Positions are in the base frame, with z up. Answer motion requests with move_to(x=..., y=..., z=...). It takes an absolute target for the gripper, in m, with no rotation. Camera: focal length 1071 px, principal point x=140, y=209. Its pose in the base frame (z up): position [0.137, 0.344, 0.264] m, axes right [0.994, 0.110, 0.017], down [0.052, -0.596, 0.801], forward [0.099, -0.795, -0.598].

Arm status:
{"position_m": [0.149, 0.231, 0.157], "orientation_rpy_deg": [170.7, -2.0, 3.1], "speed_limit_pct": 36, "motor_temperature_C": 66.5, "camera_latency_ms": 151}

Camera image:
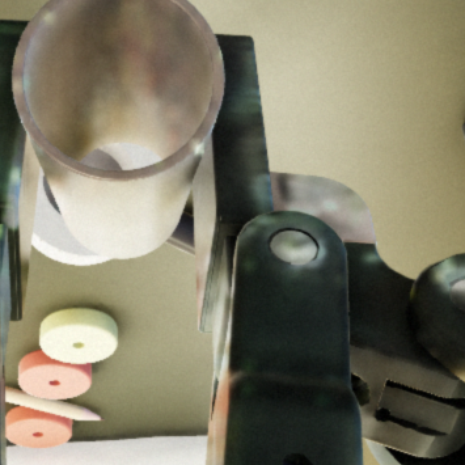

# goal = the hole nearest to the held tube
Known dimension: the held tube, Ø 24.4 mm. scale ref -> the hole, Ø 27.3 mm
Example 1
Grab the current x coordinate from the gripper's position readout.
0.149 m
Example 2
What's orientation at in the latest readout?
[170.7, -2.0, 3.1]
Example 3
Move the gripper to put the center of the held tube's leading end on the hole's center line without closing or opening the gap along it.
move_to(x=0.148, y=0.240, z=0.142)
